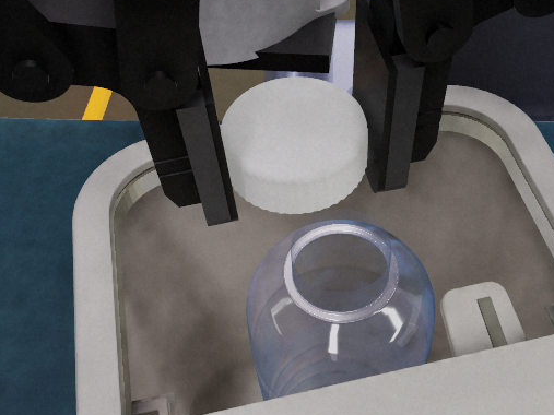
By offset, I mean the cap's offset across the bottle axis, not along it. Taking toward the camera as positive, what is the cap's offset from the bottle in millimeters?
-4 mm
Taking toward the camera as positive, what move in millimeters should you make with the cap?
4 mm
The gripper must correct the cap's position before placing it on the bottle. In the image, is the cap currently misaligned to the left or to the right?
To the left
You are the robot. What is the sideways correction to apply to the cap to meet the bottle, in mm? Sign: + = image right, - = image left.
+10 mm
